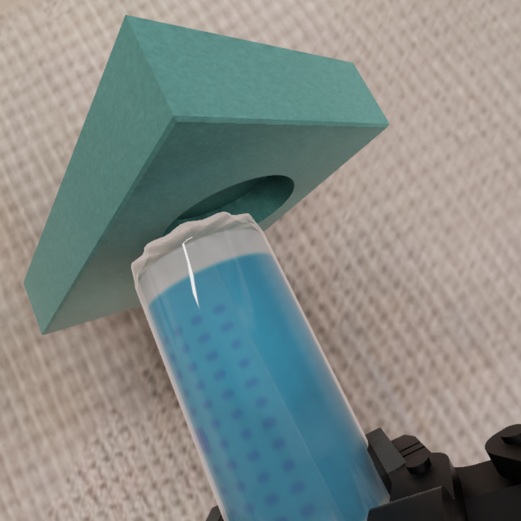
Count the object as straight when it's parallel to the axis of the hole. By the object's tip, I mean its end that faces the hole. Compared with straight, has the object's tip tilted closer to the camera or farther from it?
Farther from the camera.

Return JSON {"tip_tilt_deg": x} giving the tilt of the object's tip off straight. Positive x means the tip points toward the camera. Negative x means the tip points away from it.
{"tip_tilt_deg": -5}

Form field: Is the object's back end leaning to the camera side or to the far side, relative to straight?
The back end leans 5° to the camera side.

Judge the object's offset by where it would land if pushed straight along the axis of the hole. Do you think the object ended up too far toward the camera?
No

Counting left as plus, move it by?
-14.7 mm

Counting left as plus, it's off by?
14.7 mm
